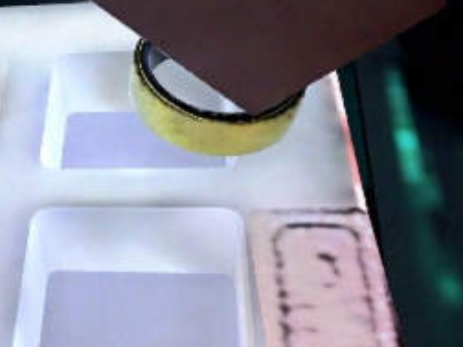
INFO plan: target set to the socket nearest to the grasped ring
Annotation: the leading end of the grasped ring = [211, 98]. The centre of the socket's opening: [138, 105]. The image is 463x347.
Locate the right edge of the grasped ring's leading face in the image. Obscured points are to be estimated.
[296, 104]
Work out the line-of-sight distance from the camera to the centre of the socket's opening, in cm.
14.5 cm
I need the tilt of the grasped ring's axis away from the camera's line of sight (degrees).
47
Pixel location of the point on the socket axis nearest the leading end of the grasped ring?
[136, 81]
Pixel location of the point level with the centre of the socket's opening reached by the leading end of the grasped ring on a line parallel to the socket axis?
[211, 123]
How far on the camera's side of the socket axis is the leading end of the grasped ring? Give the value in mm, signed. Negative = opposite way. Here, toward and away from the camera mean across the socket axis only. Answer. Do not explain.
4.7
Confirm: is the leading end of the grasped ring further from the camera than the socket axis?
No
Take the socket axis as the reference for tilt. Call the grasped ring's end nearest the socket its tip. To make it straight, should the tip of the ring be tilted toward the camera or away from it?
The tip should be tilted 5° toward the camera.
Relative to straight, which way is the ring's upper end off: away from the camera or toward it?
Its upper end is off toward the camera.
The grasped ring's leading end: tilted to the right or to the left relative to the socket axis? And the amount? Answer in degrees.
9 degrees left
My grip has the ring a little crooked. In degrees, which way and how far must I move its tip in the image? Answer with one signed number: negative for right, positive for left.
-9°
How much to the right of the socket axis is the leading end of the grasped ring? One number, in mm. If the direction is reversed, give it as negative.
10.6
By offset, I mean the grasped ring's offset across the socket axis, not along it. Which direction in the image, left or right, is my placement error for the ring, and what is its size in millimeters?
Right, 10.6 mm
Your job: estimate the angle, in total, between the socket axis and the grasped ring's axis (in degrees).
10
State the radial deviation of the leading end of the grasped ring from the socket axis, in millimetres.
11.5
